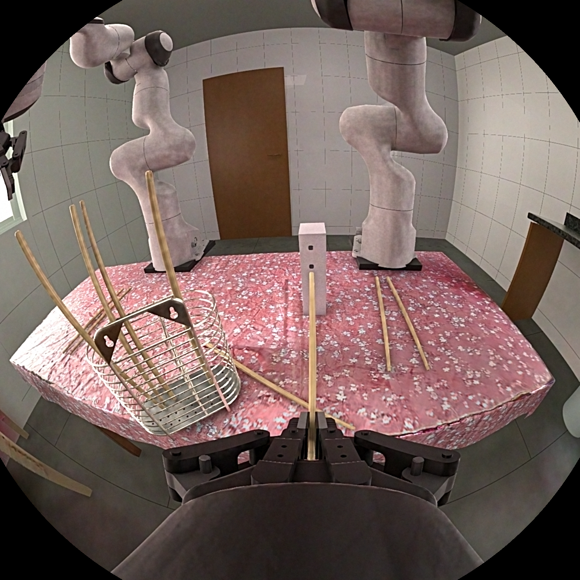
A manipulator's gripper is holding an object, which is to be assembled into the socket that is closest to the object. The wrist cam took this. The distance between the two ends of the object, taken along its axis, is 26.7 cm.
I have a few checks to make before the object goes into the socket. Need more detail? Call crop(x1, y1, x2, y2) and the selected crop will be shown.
crop(260, 230, 360, 330)
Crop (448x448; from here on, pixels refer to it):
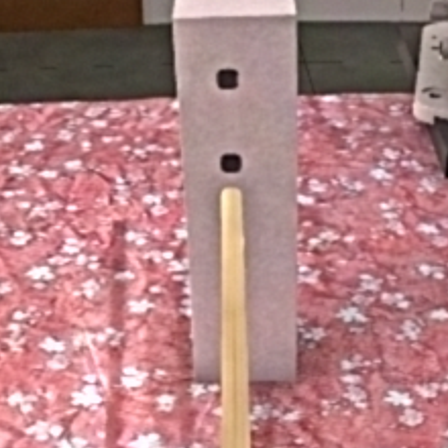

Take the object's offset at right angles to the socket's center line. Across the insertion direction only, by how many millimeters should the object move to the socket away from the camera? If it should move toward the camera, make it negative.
-4 mm

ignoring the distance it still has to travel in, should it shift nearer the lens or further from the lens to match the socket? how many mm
nearer the lens, 4 mm

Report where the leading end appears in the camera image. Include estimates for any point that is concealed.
(231, 193)

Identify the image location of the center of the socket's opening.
(231, 163)

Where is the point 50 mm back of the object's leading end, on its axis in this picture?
(233, 272)

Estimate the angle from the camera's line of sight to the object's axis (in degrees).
28°

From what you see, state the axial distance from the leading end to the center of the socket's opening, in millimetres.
15 mm

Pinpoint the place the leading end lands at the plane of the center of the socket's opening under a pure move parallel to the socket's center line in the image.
(231, 174)

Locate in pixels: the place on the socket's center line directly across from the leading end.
(230, 182)

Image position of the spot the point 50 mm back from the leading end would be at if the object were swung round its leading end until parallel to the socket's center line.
(230, 273)

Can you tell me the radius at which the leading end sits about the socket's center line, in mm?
4 mm
